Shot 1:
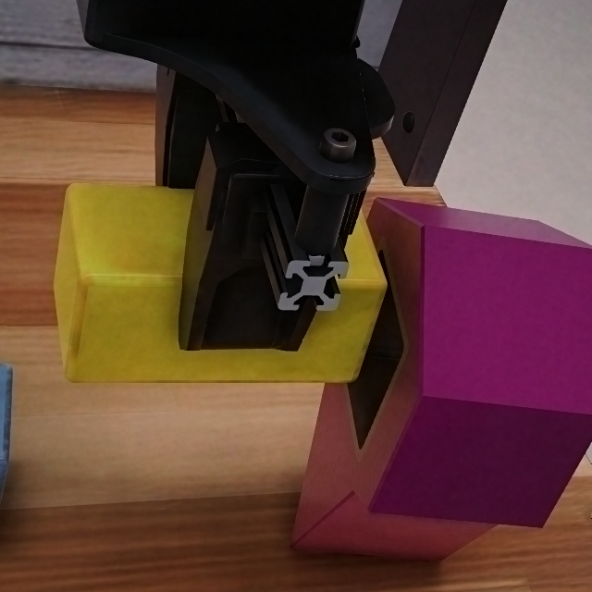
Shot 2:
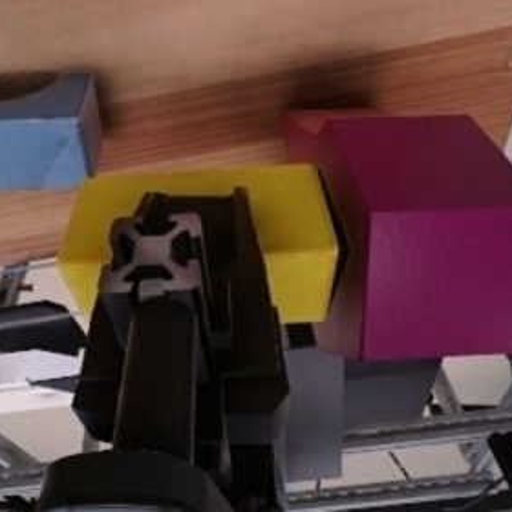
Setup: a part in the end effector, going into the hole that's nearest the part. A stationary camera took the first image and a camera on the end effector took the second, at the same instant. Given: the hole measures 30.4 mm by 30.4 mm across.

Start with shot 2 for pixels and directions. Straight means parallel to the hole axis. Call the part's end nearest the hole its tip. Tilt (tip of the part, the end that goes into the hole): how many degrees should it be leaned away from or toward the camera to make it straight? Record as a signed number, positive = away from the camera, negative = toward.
6.3°
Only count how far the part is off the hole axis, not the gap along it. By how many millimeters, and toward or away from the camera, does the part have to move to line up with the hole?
12.4 mm away from the camera.
